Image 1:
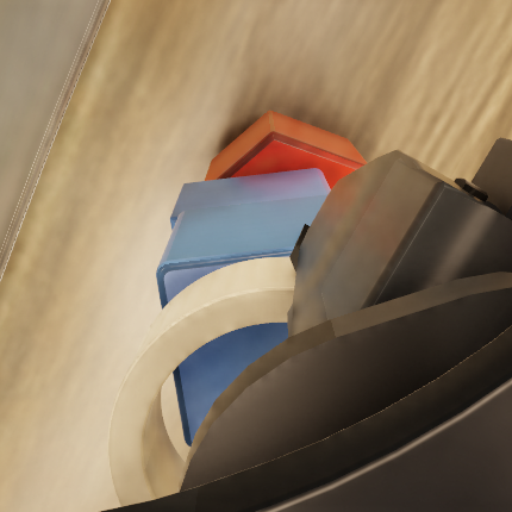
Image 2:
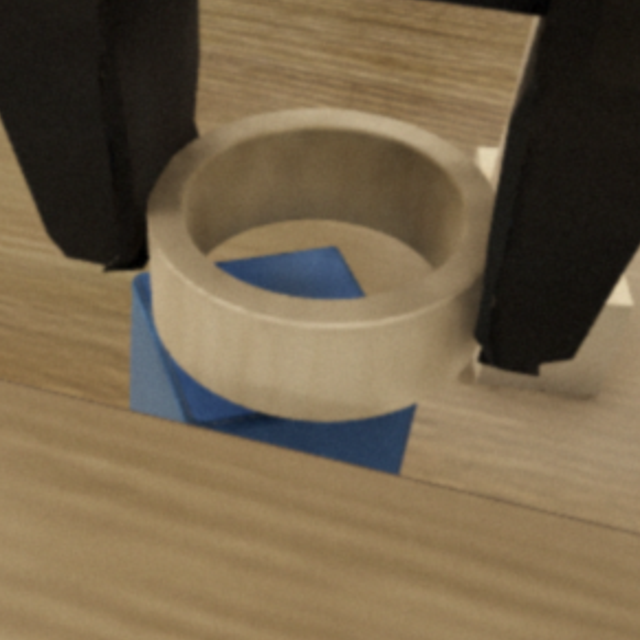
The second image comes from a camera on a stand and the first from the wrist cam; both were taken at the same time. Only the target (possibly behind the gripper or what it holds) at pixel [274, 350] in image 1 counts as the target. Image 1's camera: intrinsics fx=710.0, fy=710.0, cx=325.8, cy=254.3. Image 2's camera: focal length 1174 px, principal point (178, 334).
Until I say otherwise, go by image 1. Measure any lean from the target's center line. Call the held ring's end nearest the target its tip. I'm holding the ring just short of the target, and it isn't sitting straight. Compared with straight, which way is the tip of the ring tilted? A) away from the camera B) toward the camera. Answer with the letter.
A
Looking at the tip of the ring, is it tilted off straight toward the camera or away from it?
Away
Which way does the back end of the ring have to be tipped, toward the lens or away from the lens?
Away from the lens
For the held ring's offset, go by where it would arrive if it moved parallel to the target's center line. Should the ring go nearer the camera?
Yes
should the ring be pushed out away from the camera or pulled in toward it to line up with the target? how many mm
pulled in toward the camera, 5.7 mm
